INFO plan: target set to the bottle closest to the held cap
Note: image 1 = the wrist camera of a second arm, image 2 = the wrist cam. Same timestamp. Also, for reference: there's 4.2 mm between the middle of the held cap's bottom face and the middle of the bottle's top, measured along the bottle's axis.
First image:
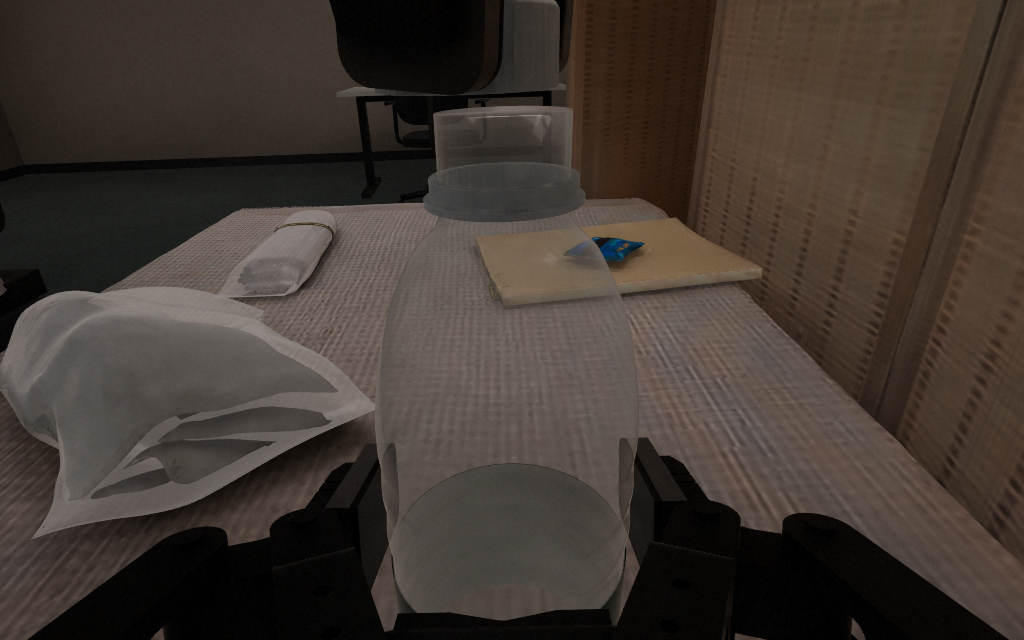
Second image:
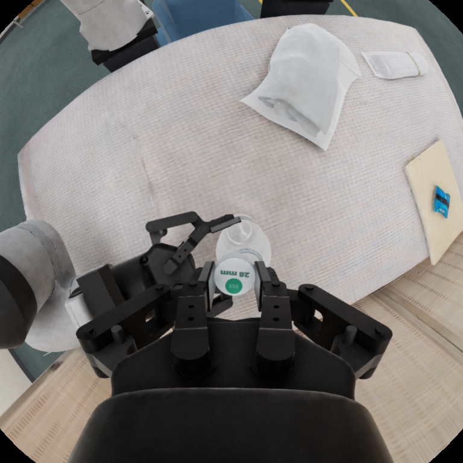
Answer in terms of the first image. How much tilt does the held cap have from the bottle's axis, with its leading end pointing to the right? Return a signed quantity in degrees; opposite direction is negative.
0

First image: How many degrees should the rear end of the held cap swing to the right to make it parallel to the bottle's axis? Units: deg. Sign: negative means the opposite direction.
0

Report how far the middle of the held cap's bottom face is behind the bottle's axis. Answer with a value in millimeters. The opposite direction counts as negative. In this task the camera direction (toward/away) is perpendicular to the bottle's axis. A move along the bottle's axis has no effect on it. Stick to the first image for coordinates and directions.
-8.0

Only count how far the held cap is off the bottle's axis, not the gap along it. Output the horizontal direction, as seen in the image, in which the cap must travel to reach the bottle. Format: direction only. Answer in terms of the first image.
right

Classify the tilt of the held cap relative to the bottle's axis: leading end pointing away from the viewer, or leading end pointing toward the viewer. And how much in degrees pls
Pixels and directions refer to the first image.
0 deg
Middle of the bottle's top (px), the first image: (503,110)
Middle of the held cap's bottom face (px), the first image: (467,90)
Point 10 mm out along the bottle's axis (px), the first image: (501,51)
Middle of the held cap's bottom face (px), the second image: (234,271)
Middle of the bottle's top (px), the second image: (246,272)
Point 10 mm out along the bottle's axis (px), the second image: (247,277)
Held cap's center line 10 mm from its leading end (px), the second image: (234,275)
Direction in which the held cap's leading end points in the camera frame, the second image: [0.01, -0.14, 0.99]
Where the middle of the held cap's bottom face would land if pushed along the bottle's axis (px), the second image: (234,269)
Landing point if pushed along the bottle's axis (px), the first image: (469,115)

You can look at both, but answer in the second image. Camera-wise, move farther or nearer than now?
Farther
